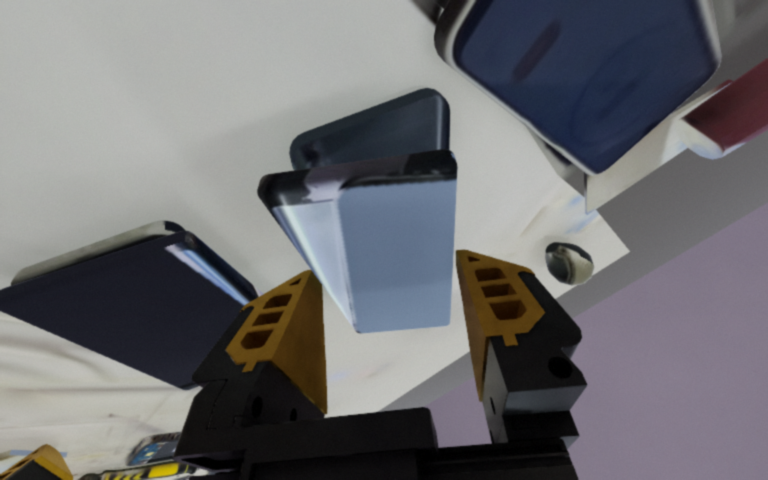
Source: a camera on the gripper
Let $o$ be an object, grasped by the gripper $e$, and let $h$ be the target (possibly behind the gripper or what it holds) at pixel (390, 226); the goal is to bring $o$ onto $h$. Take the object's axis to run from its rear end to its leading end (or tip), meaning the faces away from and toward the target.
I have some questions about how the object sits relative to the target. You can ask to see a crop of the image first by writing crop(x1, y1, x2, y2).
crop(160, 10, 560, 410)
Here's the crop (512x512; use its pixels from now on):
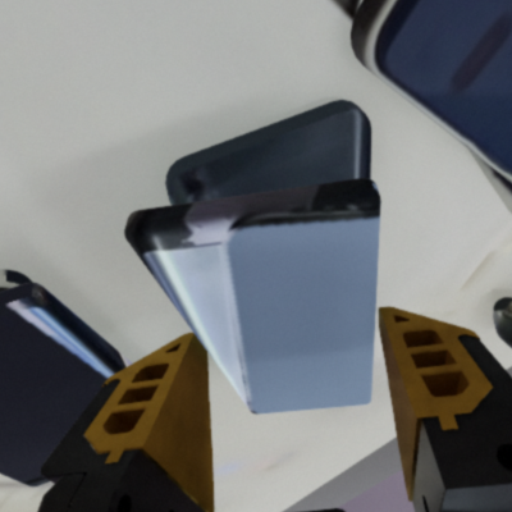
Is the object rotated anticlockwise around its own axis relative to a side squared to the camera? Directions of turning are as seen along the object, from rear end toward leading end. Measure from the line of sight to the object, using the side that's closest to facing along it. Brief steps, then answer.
Across its leading end, its midline runs from x=200, y=336 to x=370, y=316
Square to the camera, that would run from x=197, y=331 to x=369, y=322
So it's rolled about 7° anticlockwise
Answer: Yes
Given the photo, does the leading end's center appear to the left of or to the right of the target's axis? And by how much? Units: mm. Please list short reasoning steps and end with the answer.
Leading end at x=283, y=326, target at x=294, y=277
Gap along the axis ≈ 22.8 mm
Pushed straight on, it lands at x=268, y=285
Its miss has a component of 28.2 px to the left
Scale that way ≈ 2.3 px/mm
Offset = 28.2 / 2.3 = 12.3 mm
Answer: 12.3 mm left
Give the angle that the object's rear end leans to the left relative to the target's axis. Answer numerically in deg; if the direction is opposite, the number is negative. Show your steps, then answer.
Leading end at x=283, y=326
10 mm back along its center line: x=284, y=348
If it were straight, that would be at x=291, y=346
The difference has a component of 6.8 px to the left
At about 2.6 px/mm, that's 6.8 / 2.6 = 2.6 mm
Its rear end leans asin(2.6 / 10) = 15° that way, so its leading end points to the right
Answer: 15
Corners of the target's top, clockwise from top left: x=154, y=173, x=374, y=104, x=368, y=331, x=249, y=374
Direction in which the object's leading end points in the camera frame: [-0.05, -0.78, 0.62]
